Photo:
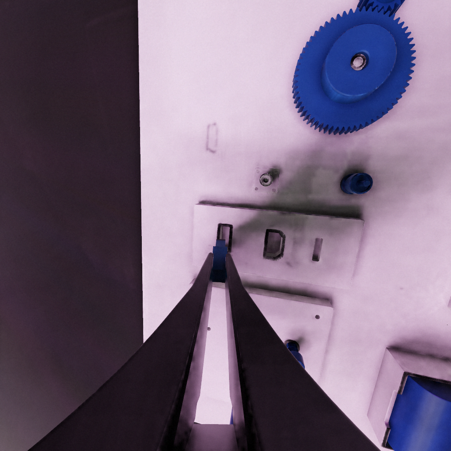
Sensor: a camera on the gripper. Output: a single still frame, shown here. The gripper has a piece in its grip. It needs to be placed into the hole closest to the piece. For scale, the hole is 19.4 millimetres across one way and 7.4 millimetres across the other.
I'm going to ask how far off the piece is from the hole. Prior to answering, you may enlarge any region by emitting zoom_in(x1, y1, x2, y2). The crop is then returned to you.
zoom_in(160, 200, 260, 300)
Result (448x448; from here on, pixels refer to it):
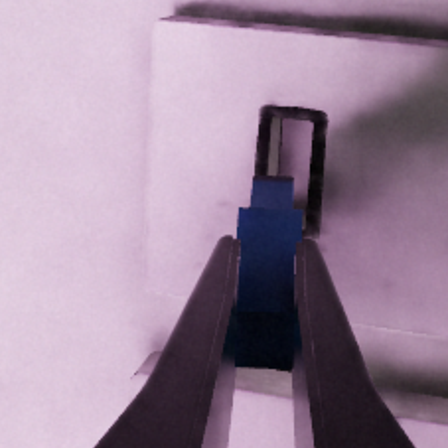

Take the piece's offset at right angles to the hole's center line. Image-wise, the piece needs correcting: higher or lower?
Higher

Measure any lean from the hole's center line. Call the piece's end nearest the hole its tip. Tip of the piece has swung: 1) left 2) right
1

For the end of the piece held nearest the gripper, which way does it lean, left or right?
right

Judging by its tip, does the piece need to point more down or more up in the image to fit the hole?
down

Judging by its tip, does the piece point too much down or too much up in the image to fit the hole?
up

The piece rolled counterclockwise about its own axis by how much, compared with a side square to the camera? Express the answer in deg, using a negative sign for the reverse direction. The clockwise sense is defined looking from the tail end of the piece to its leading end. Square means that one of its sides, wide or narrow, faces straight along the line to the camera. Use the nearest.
+2

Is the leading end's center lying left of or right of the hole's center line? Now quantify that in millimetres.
left, 0.5 mm

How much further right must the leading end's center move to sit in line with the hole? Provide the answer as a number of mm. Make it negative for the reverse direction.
+0.5

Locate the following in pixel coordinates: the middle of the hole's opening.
[288, 174]

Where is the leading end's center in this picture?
[272, 225]

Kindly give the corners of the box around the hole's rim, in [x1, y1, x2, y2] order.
[262, 116, 314, 232]

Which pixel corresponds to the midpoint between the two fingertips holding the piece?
[263, 250]

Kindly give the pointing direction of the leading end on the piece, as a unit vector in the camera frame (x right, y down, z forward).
[0.02, -0.46, 0.89]

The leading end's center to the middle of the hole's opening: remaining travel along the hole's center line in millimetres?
9.8 mm

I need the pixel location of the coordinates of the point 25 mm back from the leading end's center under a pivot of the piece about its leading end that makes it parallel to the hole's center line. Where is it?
[230, 284]

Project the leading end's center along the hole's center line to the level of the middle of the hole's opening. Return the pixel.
[285, 207]
